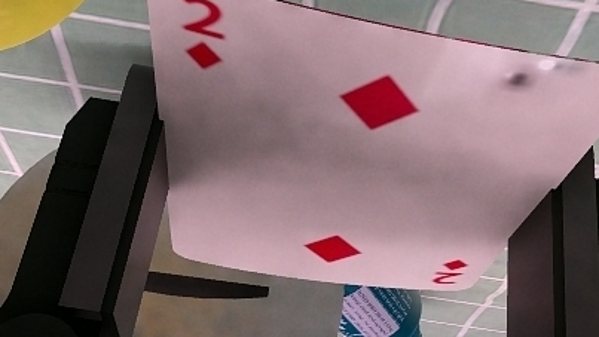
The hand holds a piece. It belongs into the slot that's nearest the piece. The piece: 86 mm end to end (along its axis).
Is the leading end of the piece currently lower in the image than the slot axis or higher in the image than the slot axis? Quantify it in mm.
21 mm lower

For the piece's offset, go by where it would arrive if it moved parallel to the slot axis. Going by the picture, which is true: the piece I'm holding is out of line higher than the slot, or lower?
lower

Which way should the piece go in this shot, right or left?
It should go left.

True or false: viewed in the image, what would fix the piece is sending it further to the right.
False

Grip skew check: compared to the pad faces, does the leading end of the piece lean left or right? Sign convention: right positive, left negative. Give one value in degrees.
+0.6

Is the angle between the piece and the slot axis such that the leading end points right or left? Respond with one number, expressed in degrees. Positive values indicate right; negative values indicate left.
-1.2

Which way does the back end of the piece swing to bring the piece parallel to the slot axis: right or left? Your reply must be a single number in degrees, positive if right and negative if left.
-1.2

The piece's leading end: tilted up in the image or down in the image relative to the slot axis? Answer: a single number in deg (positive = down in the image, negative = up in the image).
+1.7

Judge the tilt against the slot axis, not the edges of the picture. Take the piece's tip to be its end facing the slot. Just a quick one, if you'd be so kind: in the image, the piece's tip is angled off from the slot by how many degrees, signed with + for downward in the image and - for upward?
+1.7°

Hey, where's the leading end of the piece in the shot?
(322, 277)

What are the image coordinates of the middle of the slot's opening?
(157, 282)

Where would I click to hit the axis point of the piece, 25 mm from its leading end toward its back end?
(337, 229)

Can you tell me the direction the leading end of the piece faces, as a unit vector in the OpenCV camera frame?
[-0.15, 0.52, 0.84]

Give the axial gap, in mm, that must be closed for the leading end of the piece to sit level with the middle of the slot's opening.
81 mm

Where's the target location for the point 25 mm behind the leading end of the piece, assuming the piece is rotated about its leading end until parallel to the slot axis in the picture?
(334, 233)
